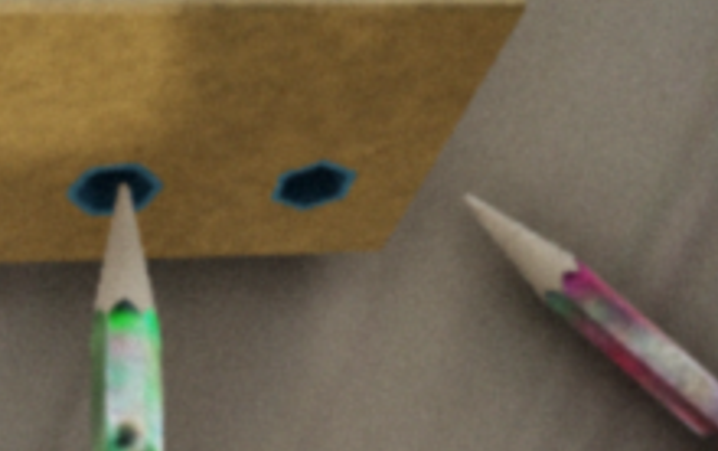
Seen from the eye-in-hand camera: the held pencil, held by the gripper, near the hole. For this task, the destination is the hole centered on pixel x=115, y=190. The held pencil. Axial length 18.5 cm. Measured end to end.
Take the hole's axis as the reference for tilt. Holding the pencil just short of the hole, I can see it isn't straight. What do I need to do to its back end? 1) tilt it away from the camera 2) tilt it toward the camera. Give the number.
1
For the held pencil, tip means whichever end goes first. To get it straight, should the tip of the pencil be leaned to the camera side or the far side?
Lean it 9° to the camera side.
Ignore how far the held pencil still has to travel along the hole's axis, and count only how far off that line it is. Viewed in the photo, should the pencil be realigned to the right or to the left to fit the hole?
Left
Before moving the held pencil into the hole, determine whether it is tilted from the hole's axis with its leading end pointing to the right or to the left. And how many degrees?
right, 5°
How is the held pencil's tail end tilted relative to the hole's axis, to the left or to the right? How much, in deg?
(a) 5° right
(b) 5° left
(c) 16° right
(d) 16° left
b
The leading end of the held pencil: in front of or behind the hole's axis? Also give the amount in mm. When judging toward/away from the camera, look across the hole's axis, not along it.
in front, 9.2 mm
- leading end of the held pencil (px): [123, 186]
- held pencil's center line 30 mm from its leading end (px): [126, 412]
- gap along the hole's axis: 5.3 mm
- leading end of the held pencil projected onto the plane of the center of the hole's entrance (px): [118, 146]
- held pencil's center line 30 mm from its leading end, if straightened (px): [151, 429]
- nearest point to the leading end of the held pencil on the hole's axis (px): [119, 228]
